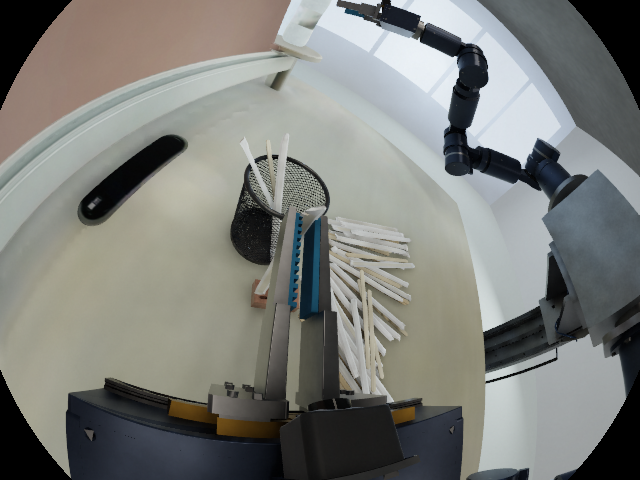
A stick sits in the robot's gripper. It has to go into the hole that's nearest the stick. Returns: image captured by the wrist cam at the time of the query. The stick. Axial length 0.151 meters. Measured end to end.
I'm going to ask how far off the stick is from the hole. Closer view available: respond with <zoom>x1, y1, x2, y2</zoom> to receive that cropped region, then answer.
<zoom>200, 240, 300, 340</zoom>
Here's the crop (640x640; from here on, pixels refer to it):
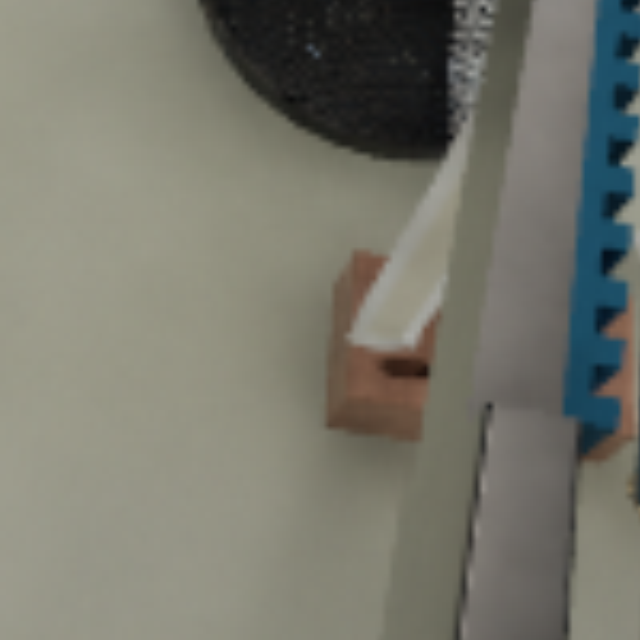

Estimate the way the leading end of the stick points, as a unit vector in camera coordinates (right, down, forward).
[-0.39, 0.46, 0.80]

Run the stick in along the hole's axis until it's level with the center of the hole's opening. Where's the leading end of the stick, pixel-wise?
(364, 362)

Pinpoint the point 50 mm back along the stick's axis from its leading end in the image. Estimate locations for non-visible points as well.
(445, 239)

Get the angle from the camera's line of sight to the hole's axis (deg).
25 degrees

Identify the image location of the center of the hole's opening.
(406, 368)

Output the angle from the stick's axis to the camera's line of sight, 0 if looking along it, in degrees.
18 degrees

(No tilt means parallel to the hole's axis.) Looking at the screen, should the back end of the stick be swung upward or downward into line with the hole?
upward

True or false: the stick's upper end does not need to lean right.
false

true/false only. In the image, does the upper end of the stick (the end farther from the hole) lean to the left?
true

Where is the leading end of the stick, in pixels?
(379, 342)

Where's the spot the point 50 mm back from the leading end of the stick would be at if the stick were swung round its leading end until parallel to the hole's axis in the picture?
(478, 208)

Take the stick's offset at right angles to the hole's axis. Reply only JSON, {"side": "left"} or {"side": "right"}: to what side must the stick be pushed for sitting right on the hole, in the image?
{"side": "right"}

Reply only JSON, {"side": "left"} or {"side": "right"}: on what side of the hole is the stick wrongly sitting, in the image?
{"side": "left"}
